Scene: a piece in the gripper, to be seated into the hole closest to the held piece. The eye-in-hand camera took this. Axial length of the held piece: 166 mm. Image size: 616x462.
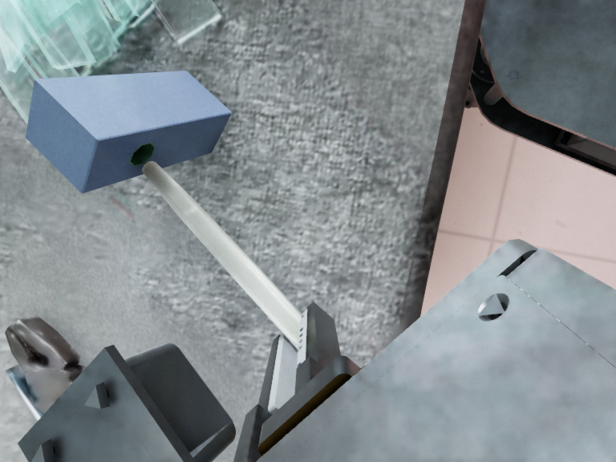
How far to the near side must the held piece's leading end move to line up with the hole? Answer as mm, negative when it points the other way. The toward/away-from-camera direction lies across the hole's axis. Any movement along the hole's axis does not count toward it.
8.2
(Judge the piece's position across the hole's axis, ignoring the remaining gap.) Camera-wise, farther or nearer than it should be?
Farther
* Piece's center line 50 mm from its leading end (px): [224, 248]
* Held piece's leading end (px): [148, 166]
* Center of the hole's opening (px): [142, 154]
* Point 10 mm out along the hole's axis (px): [159, 170]
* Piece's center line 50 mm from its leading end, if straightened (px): [229, 244]
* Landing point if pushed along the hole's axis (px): [146, 164]
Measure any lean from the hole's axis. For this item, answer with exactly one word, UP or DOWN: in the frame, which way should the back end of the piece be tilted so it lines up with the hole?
UP
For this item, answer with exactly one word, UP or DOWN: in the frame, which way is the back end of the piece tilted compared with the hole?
DOWN
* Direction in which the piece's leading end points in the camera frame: [-0.69, -0.71, 0.14]
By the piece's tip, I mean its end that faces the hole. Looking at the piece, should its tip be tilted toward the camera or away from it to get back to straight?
toward
